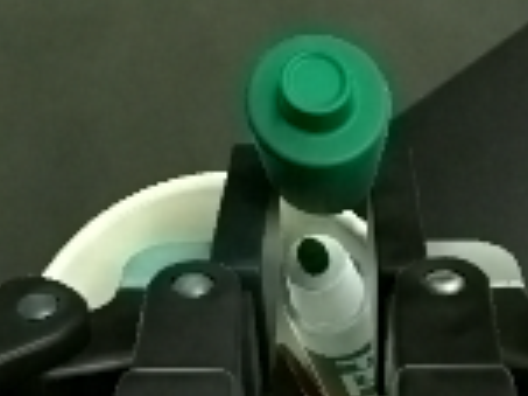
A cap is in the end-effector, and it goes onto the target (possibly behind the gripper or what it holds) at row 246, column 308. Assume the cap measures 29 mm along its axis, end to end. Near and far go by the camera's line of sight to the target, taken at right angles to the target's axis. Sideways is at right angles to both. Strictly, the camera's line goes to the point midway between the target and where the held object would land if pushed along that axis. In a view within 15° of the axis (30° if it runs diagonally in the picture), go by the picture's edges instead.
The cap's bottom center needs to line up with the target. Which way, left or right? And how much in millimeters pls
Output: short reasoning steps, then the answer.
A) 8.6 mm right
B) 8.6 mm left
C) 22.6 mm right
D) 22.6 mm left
Bottom at (321, 163), target at (308, 246)
Gap along the axis ≈ 27.3 mm
Pushed straight on, it lands at (352, 221)
Its miss has a component of 51.0 px right
Scale that way ≈ 5.93 px/mm
Offset = 51.0 / 5.93 = 8.6 mm
So: B
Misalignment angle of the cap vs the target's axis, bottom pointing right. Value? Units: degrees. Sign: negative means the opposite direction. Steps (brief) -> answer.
Bottom at (321, 163)
20 mm back along its center line: (317, 105)
If it were straight, that would be at (290, 108)
The difference has a component of 24.0 px right
At about 7.74 px/mm, that's 24.0 / 7.74 = 3.1 mm
Its top leans asin(3.1 / 20) = 9° that way, so its bottom points left
So: -9
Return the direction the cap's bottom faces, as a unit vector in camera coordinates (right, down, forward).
[0.01, 0.56, 0.83]
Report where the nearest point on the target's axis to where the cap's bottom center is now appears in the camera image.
(269, 192)
